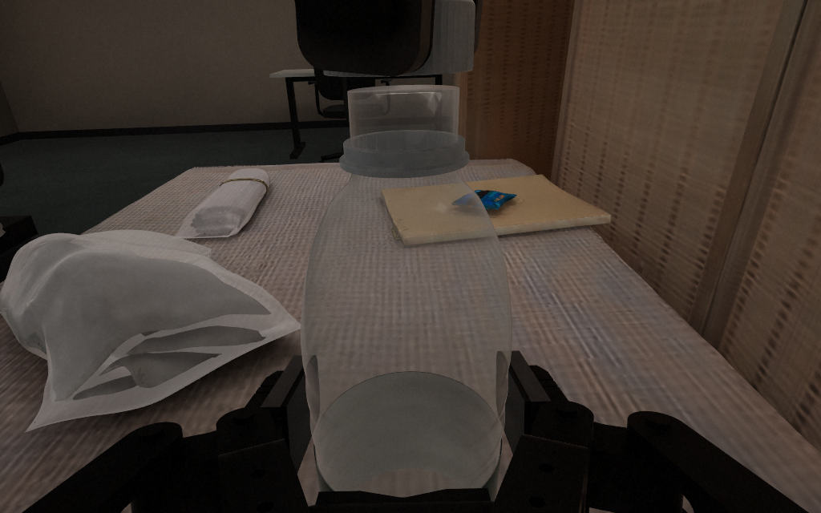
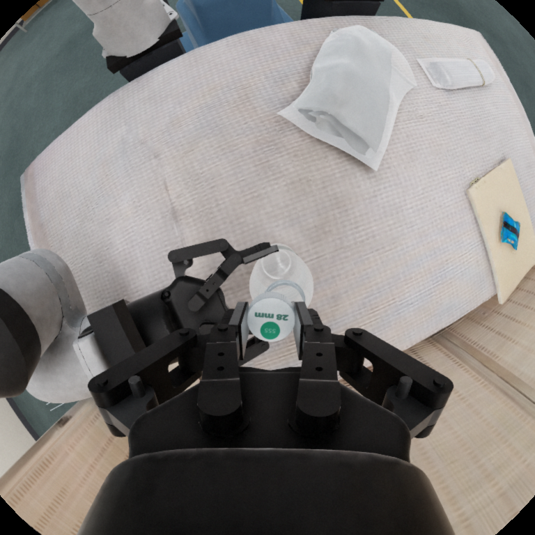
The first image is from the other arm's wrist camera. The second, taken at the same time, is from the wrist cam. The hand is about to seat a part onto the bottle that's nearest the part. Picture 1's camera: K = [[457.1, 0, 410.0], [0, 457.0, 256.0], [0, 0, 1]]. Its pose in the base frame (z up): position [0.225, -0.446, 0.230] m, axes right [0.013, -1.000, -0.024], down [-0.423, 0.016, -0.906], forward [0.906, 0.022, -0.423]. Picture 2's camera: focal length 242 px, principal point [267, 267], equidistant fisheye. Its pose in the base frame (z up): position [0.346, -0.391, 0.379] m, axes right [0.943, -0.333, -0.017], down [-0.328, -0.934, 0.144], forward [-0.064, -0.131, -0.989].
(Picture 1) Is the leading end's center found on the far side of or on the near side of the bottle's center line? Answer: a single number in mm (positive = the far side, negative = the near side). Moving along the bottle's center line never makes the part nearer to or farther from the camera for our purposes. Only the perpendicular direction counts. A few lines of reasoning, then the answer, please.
Picture 1: leading end at [398, 72], bottle at [403, 88]
Picture 2: leading end at [271, 313], bottle at [285, 307]
Let g be the gap along the axis, d the offset away from picture 1's camera, and s the offset to the right in picture 1
s ≈ -1.0 mm
In picture 1 it looks 3.3 mm out along the axis: 1.0 g + 0.08 d = 3.3
In picture 2 it looks -10.1 mm across the axis (right is positive): 0.98 d + 0.19 s = -10.1
Solving: g = 4.1 mm, d = -10.1 mm
=> -10.1
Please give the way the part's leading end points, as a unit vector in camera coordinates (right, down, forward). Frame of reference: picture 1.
[0.03, 0.91, 0.42]
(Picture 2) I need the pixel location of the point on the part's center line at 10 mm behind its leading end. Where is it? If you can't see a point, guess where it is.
[271, 318]
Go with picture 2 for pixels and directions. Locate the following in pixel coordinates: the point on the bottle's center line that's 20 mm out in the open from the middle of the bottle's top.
[287, 317]
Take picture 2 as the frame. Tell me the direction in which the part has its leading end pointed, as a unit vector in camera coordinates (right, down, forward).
[0.01, -0.14, 0.99]
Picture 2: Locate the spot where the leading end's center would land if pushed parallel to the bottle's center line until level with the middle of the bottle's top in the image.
[271, 311]
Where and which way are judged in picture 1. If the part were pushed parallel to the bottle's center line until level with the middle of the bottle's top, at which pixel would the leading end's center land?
[399, 93]
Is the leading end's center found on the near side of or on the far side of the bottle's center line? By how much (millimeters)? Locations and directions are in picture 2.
1.9 mm to the far side
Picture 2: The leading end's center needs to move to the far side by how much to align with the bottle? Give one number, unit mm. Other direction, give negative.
-1.9
